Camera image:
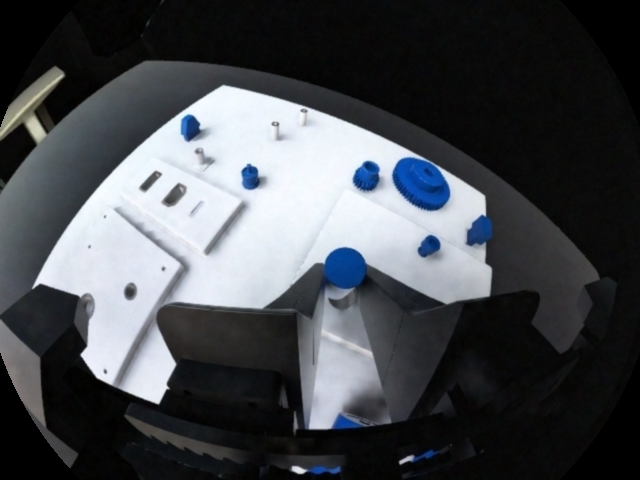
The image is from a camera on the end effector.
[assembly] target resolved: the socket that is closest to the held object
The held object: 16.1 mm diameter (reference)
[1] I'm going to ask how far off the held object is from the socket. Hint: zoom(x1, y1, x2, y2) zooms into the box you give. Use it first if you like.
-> zoom(280, 220, 390, 330)
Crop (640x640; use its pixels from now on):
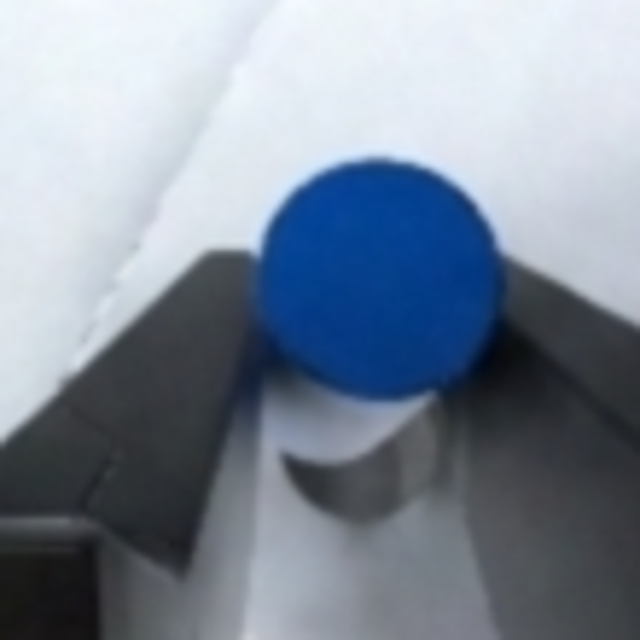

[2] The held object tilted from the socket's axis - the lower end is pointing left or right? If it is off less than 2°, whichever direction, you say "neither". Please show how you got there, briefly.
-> Lower end at x=325, y=383
30 mm back along its center line: x=353, y=330
If it were straight, that would be at x=403, y=276
The difference has a component of 50.1 px left
At about 12.4 px/mm, that's 50.1 / 12.4 = 4.0 mm
Its back end leans asin(4.0 / 30) = 8° that way, so its lower end points right
So: Right

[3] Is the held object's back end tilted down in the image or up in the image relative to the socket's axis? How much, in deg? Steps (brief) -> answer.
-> Lower end at x=325, y=383
30 mm back along its center line: x=353, y=330
If it were straight, that would be at x=403, y=276
The difference has a component of 53.4 px down in the image
At about 12.01 px/mm, that's 53.4 / 12.01 = 4.4 mm
Its back end leans asin(4.4 / 30) = 8° that way, so its lower end points up in the image
So: 8° down

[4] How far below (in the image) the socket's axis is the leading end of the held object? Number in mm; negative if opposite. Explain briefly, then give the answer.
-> Lower end at x=325, y=383, socket at x=359, y=443
Gap along the axis ≈ 10.1 mm
Pushed straight in, it lands at x=305, y=409
Its miss has a component of 32.2 px up in the image
Scale that way ≈ 9.08 px/mm
Offset = 32.2 / 9.08 = 3.5 mm
So: -3.5

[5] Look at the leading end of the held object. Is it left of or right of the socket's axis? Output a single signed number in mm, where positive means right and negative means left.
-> -5.7

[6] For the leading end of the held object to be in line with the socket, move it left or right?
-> Right
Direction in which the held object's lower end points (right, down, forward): [-0.01, 0.33, 0.94]
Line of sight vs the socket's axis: 19°
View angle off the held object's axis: 9°
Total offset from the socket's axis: 6.7 mm
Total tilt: 12°
